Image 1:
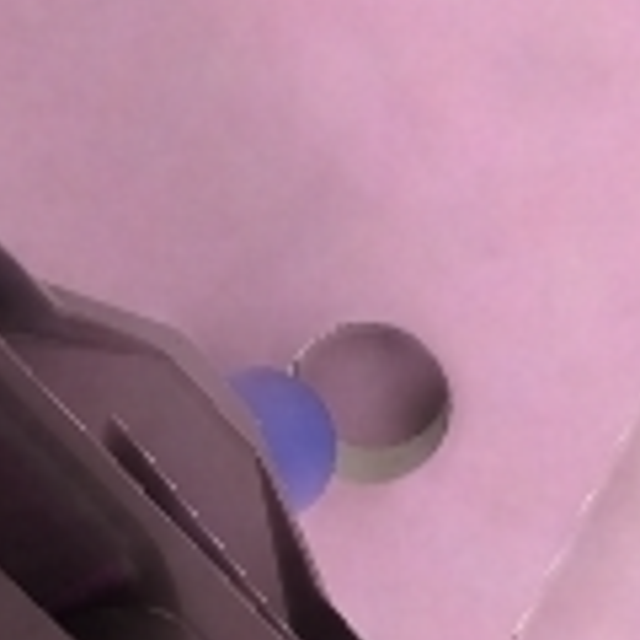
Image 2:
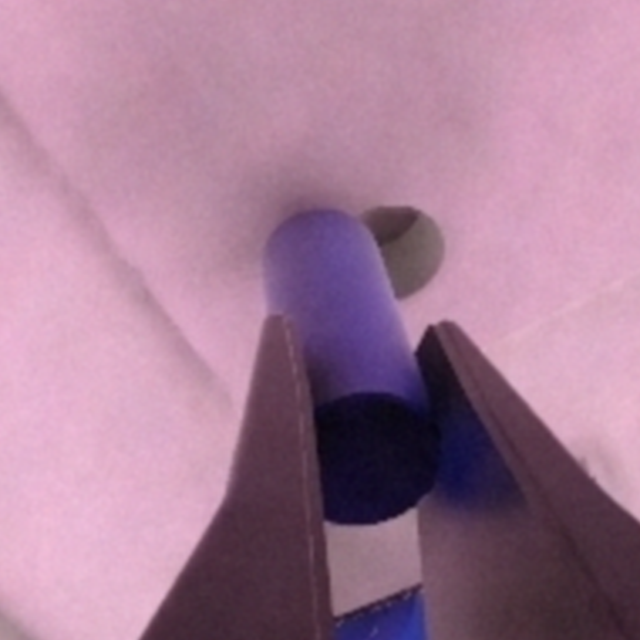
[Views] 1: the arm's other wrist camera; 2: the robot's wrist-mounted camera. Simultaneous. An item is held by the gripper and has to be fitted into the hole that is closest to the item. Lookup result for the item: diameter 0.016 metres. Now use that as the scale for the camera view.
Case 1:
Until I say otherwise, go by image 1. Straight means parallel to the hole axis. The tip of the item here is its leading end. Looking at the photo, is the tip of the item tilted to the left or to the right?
To the right.
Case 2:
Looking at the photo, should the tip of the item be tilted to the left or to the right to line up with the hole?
To the left.
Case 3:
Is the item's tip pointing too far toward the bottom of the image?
Yes
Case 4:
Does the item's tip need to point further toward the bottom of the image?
No
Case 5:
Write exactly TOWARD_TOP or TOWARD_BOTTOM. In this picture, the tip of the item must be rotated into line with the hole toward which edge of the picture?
TOWARD_TOP
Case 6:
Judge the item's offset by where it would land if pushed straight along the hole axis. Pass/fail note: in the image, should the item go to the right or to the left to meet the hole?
To the right
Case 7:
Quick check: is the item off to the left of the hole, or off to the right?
It's off to the left.
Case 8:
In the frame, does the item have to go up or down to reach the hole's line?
It has to go up in the frame.
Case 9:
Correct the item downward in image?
No
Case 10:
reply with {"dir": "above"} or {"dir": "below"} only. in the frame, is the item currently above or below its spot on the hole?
{"dir": "below"}
